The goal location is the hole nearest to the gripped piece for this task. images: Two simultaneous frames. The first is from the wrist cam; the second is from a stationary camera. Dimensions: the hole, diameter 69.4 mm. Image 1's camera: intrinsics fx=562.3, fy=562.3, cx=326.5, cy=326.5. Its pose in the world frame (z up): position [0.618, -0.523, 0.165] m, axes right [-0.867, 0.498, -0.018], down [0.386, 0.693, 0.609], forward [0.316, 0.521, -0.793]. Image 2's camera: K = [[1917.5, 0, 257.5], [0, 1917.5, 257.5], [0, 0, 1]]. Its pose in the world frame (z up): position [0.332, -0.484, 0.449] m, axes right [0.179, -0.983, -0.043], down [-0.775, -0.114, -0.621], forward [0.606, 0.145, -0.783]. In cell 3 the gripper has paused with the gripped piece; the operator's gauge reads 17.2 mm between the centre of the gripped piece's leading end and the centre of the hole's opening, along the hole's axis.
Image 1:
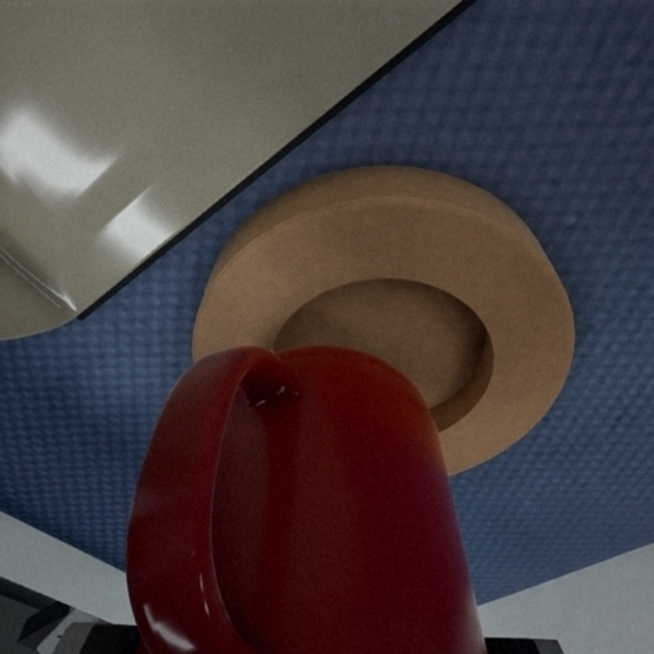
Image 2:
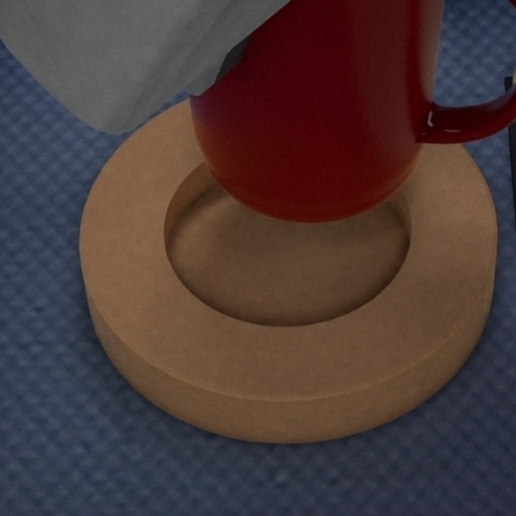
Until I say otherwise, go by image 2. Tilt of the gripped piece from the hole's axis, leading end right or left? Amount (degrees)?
Left, 1°
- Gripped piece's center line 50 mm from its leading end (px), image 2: [311, 11]
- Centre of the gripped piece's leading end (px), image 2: [310, 139]
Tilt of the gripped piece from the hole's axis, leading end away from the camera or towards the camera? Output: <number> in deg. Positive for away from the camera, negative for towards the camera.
1
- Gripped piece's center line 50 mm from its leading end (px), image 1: [316, 588]
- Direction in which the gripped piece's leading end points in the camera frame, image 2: [0.02, 0.61, 0.79]
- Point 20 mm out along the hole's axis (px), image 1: [384, 420]
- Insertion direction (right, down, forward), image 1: [0.02, -0.61, 0.79]
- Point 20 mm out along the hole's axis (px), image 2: [285, 180]
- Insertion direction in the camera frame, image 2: [0.04, 0.62, 0.78]
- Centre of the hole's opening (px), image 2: [287, 226]
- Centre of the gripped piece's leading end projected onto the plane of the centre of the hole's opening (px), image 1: [324, 384]
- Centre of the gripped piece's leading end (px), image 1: [322, 425]
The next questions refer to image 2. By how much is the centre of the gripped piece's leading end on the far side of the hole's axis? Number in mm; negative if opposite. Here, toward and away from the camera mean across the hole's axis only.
17
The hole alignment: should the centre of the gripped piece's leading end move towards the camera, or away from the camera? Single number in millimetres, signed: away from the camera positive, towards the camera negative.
-17
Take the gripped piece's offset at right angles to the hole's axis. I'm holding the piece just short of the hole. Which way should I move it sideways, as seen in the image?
Left.
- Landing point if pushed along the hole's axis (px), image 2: [311, 180]
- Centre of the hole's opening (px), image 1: [380, 372]
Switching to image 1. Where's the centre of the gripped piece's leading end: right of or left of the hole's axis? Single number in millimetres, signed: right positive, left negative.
-18
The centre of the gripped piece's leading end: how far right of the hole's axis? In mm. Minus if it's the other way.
-18
